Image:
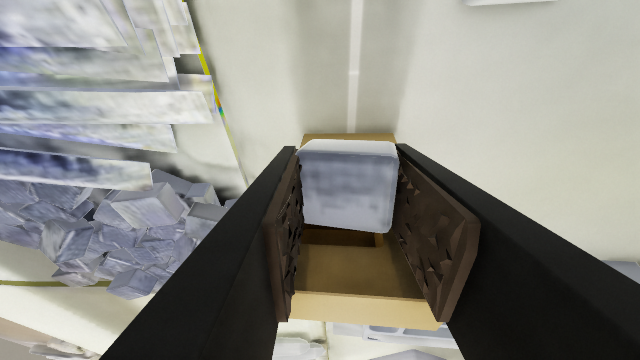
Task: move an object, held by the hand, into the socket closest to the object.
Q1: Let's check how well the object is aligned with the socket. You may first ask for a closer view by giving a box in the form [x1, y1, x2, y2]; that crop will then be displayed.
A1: [240, 90, 470, 320]
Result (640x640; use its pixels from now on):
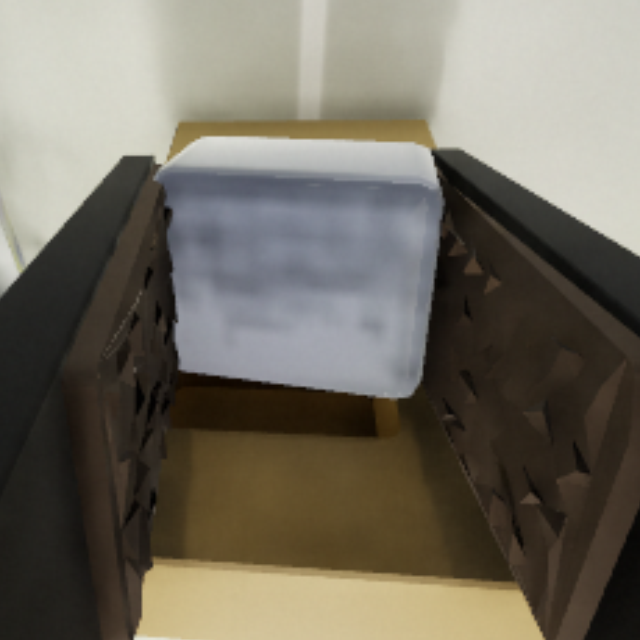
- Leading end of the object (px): (293, 351)
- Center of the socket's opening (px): (269, 372)
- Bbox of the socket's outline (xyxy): [137, 319, 402, 439]
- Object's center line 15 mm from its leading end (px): (296, 250)
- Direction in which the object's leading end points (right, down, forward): [0.03, 0.92, 0.40]
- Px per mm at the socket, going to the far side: 5.6
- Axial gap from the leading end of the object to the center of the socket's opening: 4.6 mm
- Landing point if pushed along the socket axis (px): (293, 373)

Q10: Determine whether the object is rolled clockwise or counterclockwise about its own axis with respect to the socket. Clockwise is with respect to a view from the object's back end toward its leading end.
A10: Clockwise

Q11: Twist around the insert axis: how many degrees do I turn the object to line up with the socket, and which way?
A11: 9°, counterclockwise

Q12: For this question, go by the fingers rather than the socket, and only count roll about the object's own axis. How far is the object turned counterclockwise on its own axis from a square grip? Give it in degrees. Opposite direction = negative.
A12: -13

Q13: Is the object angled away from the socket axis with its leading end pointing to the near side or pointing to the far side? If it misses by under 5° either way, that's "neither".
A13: Near side

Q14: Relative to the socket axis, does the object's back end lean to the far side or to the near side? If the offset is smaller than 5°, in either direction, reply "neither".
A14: Far side

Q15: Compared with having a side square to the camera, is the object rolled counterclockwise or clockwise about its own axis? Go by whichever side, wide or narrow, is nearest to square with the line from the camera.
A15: Clockwise

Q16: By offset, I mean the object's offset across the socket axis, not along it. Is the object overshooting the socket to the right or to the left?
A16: right

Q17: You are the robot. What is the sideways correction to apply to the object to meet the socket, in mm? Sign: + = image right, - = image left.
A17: -3.3 mm
